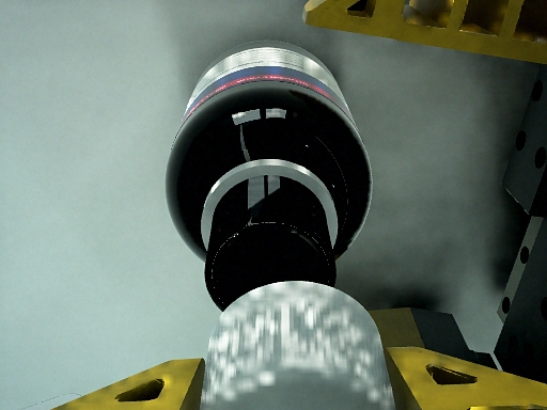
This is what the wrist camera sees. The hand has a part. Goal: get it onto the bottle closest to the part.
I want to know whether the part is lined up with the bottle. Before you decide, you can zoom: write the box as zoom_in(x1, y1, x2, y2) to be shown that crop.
zoom_in(120, 90, 440, 410)
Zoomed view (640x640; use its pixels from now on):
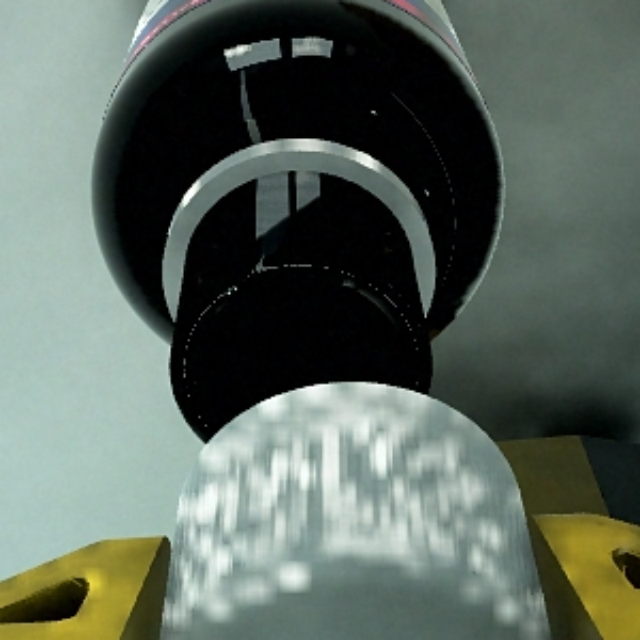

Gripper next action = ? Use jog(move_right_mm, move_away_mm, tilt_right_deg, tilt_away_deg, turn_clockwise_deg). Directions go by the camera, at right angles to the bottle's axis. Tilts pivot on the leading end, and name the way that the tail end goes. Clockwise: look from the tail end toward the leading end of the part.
jog(-3.5, -5.9, 1, -1, 0)
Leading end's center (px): [349, 524]
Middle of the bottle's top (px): [301, 370]
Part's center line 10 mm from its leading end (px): [353, 614]
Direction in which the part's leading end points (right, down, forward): [0.01, -0.44, 0.90]
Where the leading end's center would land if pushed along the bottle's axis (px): [342, 424]
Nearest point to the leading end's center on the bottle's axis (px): [303, 466]
